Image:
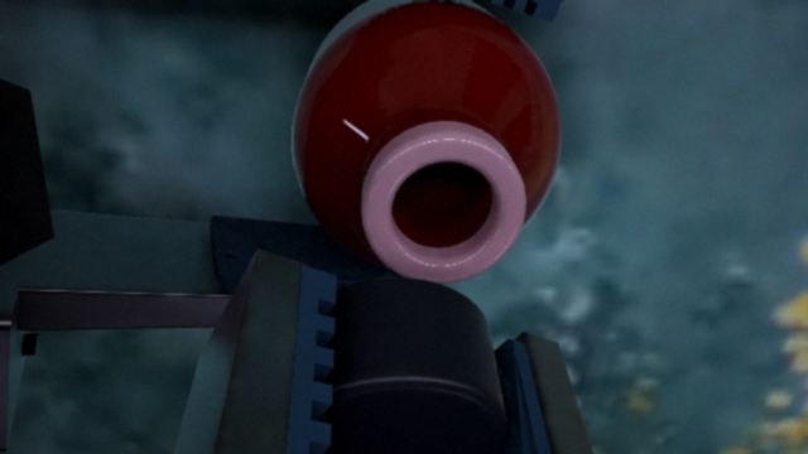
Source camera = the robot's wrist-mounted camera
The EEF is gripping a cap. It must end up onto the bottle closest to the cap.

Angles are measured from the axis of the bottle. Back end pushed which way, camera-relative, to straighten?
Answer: Toward the camera.

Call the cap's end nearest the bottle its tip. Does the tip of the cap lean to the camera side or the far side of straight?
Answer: It leans to the camera side, by 14°.

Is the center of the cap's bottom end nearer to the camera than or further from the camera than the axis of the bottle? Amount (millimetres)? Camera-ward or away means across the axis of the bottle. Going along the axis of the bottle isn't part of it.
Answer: 13.7 mm further

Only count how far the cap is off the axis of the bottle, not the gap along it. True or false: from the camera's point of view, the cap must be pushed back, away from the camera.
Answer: False

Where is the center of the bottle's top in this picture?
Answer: (444, 215)

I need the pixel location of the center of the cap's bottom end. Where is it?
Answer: (390, 344)

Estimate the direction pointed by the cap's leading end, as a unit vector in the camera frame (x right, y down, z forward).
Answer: [-0.07, -0.67, 0.74]

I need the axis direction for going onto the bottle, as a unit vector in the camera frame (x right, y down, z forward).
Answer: [-0.06, -0.46, 0.89]

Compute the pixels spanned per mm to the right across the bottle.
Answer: 7.7

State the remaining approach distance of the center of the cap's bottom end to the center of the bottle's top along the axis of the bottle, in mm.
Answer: 7.5 mm

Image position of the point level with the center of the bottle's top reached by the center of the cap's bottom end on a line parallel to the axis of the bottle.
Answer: (388, 311)
